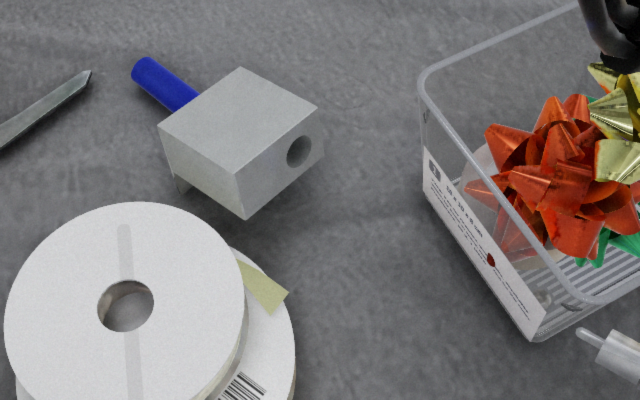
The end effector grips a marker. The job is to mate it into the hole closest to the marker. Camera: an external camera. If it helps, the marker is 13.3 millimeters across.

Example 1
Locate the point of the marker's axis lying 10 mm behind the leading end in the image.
(607, 347)

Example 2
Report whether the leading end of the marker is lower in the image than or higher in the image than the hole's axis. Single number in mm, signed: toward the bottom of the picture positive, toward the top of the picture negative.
4.6

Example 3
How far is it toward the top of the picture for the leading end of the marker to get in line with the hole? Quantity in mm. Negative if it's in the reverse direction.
4.6

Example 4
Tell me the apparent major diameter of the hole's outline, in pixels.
36 px

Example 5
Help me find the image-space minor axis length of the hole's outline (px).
20 px

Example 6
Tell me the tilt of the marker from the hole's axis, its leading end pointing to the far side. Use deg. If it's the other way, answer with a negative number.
-6

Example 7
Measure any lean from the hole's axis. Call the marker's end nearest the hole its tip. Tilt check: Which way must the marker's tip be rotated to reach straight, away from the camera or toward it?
The tip must be rotated 6° away from the camera.

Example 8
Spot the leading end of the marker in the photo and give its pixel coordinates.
(576, 329)

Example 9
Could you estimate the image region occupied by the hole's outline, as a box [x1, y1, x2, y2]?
[286, 135, 311, 168]

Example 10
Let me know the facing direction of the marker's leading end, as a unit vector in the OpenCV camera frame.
[-0.78, -0.44, 0.44]

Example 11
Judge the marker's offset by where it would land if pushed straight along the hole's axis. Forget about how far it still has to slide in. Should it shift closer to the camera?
No

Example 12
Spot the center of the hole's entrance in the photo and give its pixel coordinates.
(299, 151)

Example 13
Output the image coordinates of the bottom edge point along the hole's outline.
(290, 167)

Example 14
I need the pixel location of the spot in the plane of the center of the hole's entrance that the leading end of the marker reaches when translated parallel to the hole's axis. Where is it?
(289, 159)

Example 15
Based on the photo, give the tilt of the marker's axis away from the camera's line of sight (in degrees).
85°

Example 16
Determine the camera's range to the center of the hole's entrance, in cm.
29.6 cm
